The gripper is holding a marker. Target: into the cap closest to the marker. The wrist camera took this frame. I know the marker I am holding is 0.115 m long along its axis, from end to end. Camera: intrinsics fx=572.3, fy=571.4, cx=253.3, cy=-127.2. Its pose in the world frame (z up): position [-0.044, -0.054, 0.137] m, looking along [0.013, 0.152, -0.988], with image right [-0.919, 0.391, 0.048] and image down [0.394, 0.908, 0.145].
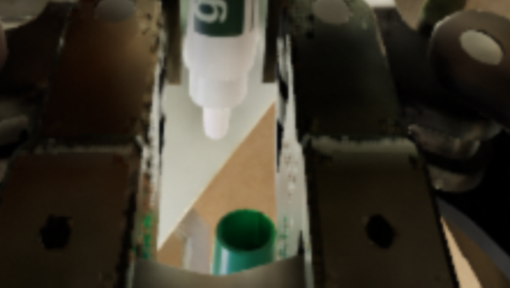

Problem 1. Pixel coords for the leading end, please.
[215, 138]

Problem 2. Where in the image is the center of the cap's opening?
[246, 229]

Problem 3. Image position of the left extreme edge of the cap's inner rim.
[219, 229]

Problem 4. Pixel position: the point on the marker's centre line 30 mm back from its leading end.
[221, 20]

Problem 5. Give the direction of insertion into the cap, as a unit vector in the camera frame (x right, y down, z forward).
[-0.04, 0.99, 0.14]

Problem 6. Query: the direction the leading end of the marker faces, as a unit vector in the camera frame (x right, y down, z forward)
[-0.06, 0.97, 0.24]

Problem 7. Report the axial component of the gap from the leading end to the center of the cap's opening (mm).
28 mm

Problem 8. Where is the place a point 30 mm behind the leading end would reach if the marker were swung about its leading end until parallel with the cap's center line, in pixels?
[219, 14]

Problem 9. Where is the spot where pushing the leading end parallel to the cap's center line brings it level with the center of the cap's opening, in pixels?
[211, 247]

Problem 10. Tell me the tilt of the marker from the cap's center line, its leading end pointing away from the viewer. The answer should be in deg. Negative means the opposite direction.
6

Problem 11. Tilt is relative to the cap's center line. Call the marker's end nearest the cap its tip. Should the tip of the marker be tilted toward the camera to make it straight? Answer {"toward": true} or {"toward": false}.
{"toward": true}

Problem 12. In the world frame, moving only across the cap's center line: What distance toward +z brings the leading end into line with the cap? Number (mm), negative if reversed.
-5

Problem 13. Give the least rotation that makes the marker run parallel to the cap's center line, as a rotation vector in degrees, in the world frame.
[5, -3, 1]

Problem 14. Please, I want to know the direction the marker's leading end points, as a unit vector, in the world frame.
[0.44, 0.89, -0.10]

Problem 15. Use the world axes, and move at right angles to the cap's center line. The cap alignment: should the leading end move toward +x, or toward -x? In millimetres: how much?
-x, 8 mm

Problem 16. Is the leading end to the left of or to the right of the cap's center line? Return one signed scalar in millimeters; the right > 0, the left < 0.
-8

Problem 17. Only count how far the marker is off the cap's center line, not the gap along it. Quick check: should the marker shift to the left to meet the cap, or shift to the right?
It should shift to the right.

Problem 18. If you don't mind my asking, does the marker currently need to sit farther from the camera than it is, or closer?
farther
